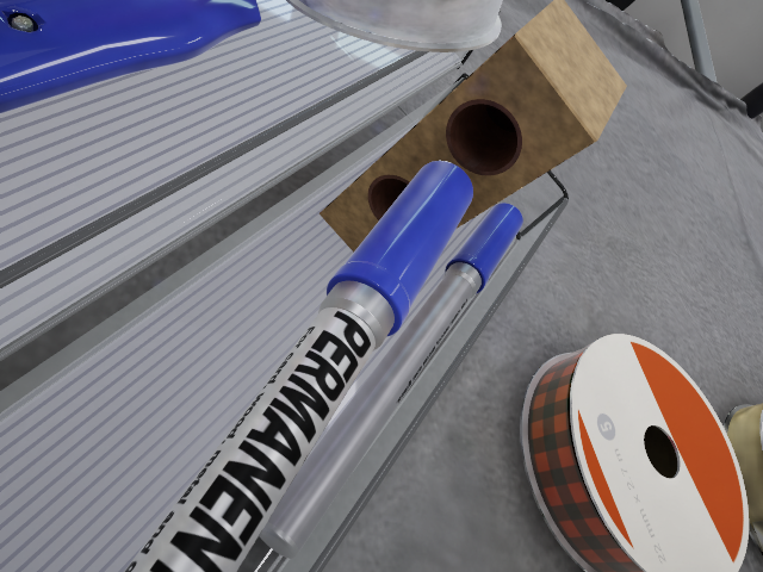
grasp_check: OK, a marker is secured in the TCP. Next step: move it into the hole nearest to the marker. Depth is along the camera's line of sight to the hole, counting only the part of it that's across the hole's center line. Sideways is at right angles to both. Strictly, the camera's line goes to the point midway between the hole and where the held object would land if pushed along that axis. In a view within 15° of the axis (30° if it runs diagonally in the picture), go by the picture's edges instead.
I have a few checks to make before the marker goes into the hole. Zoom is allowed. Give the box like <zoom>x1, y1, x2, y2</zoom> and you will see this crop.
<zoom>280, 10, 600, 330</zoom>
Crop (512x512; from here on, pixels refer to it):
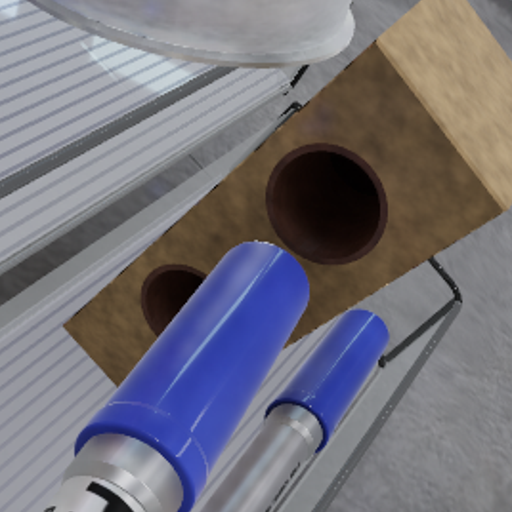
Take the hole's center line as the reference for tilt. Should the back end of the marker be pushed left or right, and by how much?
Left, 4°
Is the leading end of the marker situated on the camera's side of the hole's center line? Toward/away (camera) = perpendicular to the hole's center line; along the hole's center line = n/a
no
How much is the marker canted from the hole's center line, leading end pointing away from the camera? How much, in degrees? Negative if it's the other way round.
0
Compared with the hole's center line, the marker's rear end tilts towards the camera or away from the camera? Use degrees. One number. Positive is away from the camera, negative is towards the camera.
0
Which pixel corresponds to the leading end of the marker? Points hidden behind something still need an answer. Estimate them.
(264, 283)
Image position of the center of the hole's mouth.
(324, 206)
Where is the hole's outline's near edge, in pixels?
(360, 166)
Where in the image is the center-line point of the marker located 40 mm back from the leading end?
(156, 440)
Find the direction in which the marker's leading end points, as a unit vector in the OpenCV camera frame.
[0.43, -0.64, 0.64]
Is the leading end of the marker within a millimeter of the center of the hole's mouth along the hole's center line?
no
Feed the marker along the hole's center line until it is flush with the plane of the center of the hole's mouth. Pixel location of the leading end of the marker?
(306, 235)
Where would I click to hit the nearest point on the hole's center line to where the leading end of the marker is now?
(283, 253)
